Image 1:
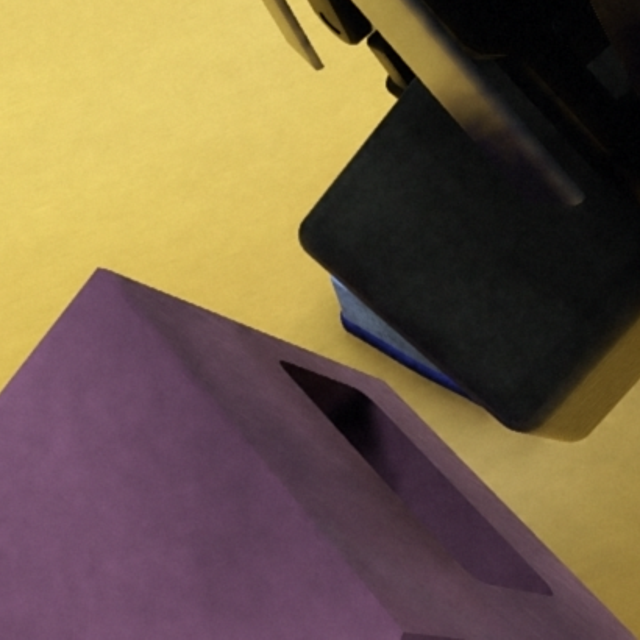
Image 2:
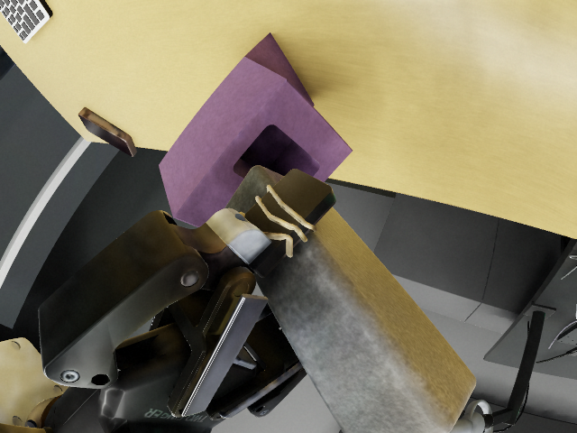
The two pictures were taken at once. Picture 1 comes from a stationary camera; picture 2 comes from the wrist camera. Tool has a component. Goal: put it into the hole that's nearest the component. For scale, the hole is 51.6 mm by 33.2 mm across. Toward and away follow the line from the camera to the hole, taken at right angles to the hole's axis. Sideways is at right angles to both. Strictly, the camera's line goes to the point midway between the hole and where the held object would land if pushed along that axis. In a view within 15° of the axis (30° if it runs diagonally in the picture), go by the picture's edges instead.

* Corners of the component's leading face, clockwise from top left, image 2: (253,162), (317,191), (287,230), (220,211)
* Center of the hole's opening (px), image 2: (280,167)
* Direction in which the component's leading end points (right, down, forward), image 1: [-0.57, 0.79, 0.23]
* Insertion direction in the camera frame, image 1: [-0.58, 0.78, 0.23]
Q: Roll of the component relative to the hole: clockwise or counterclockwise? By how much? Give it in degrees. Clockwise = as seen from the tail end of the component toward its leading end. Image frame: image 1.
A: Counterclockwise, 8°
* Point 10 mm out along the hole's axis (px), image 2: (288,176)
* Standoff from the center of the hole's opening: 20.0 mm
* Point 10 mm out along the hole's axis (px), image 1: (450,430)
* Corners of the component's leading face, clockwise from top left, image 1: (286,239), (359,269), (568,450), (510,439)
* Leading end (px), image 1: (425,343)
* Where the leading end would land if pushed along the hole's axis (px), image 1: (346,432)
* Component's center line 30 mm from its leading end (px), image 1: (546,199)
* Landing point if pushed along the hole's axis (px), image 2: (257,180)
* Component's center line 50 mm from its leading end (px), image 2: (322,271)
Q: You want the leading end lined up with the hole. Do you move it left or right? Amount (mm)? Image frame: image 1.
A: Right, 12.1 mm
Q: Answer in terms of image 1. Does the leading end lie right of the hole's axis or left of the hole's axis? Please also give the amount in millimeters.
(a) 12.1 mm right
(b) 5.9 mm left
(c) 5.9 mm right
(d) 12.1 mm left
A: d
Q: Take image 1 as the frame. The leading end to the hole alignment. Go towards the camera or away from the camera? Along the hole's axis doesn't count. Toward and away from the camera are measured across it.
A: Away
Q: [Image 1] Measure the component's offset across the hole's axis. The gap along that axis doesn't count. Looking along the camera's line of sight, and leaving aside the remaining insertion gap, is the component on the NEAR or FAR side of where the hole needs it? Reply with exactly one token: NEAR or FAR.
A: NEAR
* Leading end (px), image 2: (272,200)
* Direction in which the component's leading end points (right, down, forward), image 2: [-0.45, -0.62, 0.64]
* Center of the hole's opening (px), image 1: (411,472)
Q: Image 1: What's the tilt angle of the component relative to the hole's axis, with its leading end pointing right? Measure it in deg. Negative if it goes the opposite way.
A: +1
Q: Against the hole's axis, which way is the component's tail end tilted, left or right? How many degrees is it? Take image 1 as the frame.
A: Left, 1°
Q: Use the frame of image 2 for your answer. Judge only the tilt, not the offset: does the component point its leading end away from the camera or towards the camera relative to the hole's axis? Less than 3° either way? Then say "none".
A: none
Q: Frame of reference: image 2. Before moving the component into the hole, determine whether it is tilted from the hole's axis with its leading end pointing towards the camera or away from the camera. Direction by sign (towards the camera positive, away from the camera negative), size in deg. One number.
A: -1
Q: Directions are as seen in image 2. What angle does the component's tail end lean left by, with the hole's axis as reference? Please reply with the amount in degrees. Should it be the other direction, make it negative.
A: +1
